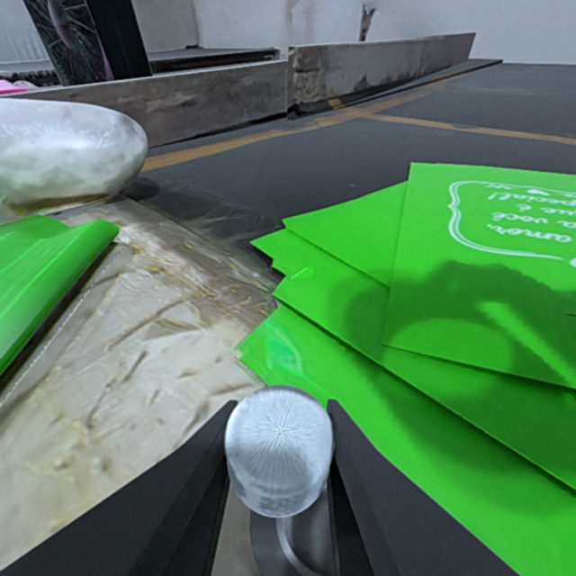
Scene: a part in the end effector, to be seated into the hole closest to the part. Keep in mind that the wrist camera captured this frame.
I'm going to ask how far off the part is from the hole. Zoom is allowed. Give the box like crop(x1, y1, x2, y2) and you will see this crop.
crop(130, 300, 400, 570)
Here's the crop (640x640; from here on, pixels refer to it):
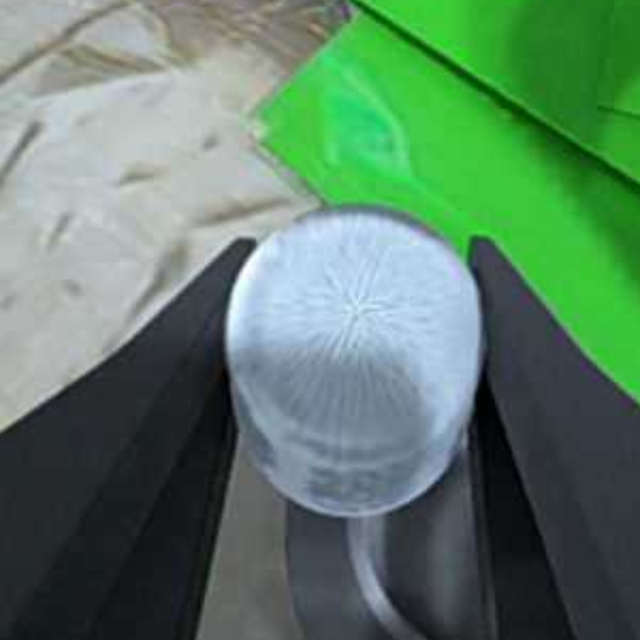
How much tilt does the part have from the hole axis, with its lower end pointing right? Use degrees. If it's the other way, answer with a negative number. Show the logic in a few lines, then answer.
Lower end at (354, 372)
10 mm back along its center line: (355, 339)
If it were straight, that would be at (350, 338)
The difference has a component of 5.2 px right
At about 8.07 px/mm, that's 5.2 / 8.07 = 0.6 mm
Its top leans asin(0.6 / 10) = 3° that way, so its lower end points left
So: -3
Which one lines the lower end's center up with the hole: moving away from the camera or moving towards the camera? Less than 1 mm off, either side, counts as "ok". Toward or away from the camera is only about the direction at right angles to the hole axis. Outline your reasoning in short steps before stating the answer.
Lower end at (354, 372), hole at (469, 510)
Gap along the axis ≈ 31.4 mm
Pushed straight in, it lands at (363, 455)
Its miss has a component of 49.1 px away from the camera
Scale that way ≈ 7.54 px/mm
Offset = 49.1 / 7.54 = 6.5 mm
So: Towards
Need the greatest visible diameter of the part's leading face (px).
257
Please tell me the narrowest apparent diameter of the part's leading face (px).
238
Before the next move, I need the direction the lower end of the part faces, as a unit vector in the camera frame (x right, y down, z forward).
[-0.03, 0.76, 0.65]
